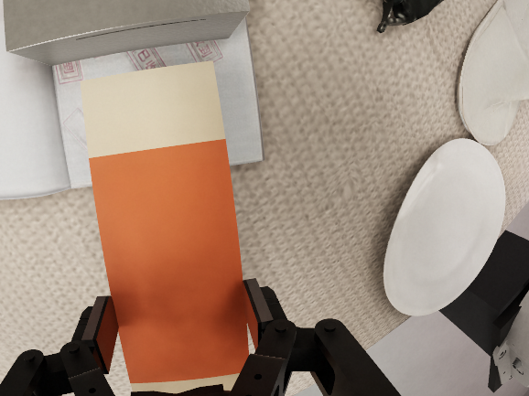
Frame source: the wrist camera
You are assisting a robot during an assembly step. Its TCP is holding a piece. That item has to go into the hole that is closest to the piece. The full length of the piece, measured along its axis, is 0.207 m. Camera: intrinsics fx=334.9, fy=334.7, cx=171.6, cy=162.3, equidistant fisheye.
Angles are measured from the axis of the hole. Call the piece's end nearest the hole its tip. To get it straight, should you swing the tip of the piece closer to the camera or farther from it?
closer
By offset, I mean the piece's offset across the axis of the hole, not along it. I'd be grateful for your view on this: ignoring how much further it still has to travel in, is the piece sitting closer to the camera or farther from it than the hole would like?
closer
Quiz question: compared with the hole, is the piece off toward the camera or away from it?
Toward it
